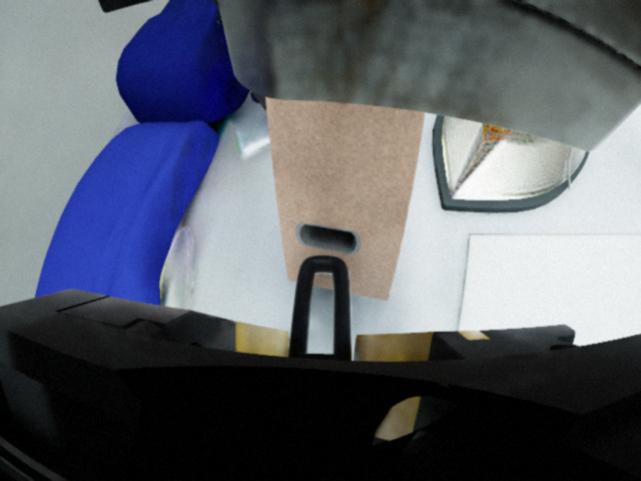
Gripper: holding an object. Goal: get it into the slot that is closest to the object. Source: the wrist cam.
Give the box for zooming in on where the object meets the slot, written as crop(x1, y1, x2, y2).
crop(240, 190, 430, 380)
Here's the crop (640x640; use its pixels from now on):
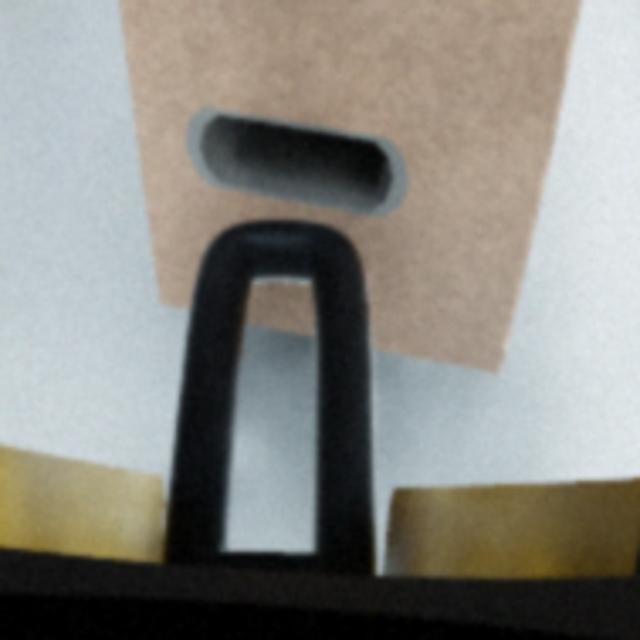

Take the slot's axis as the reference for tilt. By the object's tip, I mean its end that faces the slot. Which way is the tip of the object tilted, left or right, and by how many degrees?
Left, 15 degrees

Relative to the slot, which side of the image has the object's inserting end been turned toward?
Left

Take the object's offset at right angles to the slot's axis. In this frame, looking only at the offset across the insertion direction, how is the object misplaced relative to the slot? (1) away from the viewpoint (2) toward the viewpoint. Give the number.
1

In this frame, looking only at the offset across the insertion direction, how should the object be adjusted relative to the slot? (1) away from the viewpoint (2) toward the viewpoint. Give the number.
2

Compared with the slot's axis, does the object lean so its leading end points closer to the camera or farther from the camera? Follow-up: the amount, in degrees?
6° closer

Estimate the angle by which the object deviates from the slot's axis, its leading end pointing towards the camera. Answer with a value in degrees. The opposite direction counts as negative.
6

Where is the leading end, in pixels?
(283, 227)

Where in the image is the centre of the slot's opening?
(294, 163)

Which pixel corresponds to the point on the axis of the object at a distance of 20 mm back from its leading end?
(276, 383)

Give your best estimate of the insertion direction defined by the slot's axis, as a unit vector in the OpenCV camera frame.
[0.27, -0.65, 0.71]

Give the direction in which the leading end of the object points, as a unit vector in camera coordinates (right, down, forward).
[0.04, -0.79, 0.61]

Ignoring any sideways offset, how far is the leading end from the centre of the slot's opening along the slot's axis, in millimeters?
4.2 mm
